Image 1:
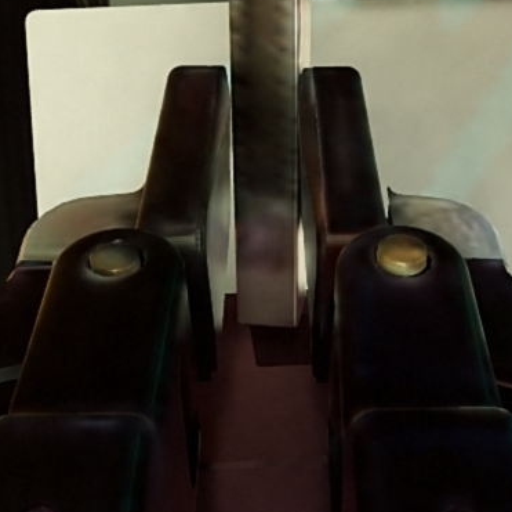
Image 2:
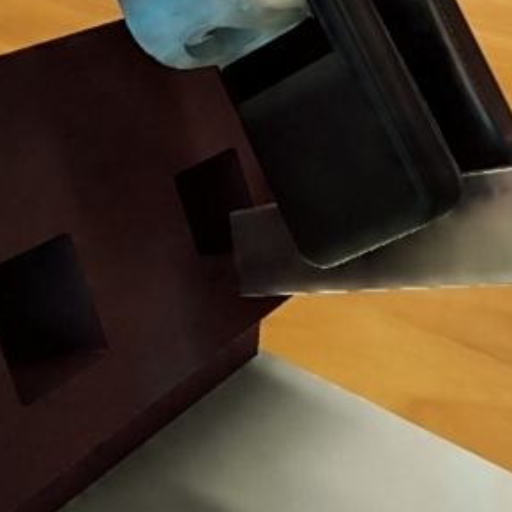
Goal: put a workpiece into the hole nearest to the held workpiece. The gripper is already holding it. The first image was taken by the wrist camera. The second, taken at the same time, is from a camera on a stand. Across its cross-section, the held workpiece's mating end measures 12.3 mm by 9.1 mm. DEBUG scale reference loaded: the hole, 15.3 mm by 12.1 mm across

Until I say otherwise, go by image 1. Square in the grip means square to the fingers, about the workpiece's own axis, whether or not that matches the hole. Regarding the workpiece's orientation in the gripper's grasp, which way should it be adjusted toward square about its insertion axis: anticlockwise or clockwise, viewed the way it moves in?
Anticlockwise
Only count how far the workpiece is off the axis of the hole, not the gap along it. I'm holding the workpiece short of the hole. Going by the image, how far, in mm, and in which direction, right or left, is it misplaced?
3.1 mm, left
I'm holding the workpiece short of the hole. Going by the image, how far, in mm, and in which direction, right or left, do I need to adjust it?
3.1 mm, right
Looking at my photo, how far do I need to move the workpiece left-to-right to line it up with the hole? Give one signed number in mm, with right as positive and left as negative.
+3.1 mm
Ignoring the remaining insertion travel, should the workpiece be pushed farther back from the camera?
No.
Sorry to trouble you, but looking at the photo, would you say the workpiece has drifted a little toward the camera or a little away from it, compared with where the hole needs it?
away
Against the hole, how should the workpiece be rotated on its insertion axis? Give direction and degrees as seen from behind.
Anticlockwise 14°
